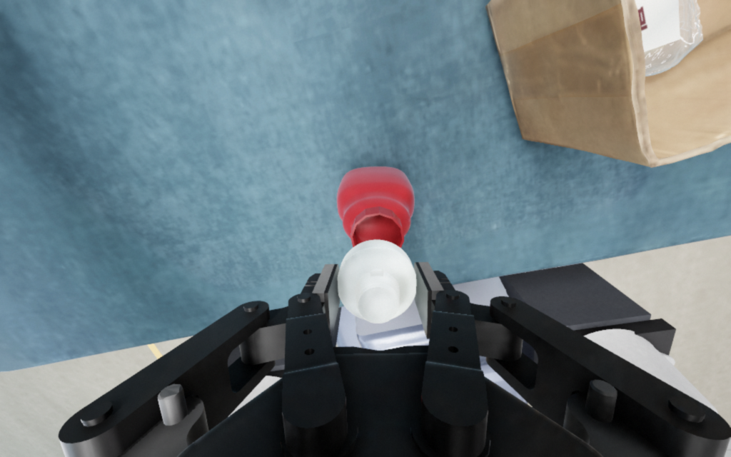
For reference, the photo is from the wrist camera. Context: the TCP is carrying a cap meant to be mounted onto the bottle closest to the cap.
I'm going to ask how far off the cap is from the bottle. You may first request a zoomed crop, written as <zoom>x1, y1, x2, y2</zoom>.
<zoom>300, 190, 470, 360</zoom>
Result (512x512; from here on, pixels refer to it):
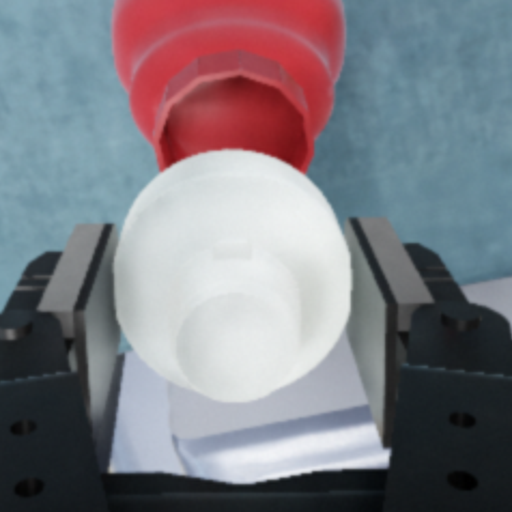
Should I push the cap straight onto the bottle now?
Not yet. Swing the cap's back end 10° to the far side, pivoting on its leading end. Shift the cap 0.002 m right and 0.007 m to the near side. Then push it straight on.
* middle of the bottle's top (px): [234, 145]
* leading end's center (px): [230, 256]
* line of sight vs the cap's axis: 22°
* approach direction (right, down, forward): [0.02, -0.39, 0.92]
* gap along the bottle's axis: 0.034 m
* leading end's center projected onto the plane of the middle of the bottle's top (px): [227, 172]
